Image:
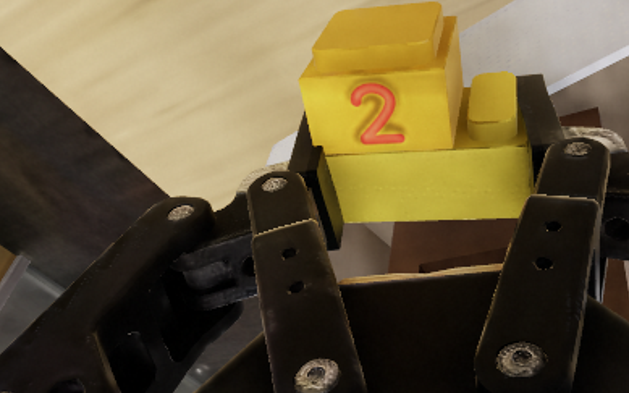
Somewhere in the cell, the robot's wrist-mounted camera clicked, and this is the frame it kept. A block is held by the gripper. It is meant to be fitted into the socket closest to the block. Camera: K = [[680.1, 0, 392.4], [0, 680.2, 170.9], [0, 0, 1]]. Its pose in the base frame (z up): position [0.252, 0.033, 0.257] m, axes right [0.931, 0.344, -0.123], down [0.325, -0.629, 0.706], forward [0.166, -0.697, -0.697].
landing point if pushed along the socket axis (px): (491, 282)

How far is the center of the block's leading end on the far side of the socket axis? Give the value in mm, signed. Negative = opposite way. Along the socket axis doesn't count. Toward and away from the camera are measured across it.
5

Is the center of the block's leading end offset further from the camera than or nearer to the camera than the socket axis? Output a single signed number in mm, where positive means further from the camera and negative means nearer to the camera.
5
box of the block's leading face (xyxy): [331, 148, 532, 224]
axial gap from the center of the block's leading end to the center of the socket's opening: 43 mm
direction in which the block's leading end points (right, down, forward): [0.14, 0.85, 0.51]
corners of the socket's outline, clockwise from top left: (418, 264), (575, 233), (587, 336), (409, 360)

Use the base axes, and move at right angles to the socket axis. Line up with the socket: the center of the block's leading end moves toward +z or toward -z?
+z

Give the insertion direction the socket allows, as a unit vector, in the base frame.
[0.71, -0.71, 0.00]

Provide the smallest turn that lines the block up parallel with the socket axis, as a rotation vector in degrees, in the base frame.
[9, 9, 14]
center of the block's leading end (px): (435, 184)
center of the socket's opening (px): (493, 296)

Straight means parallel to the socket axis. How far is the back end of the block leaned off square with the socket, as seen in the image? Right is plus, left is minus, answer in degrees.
18°

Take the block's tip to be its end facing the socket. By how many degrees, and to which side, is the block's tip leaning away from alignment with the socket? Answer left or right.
18 degrees, left

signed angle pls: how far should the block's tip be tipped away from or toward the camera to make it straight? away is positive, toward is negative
+6°

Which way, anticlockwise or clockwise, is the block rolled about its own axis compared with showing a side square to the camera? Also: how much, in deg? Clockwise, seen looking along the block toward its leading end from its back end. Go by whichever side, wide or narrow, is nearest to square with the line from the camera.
10 degrees clockwise

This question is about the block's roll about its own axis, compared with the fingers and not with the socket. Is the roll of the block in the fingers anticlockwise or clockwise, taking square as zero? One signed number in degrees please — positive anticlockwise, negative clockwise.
-7
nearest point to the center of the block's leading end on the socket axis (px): (437, 197)
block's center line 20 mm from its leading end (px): (426, 114)
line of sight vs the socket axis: 39 degrees
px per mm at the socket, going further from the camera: 2.8
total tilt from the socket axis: 19 degrees
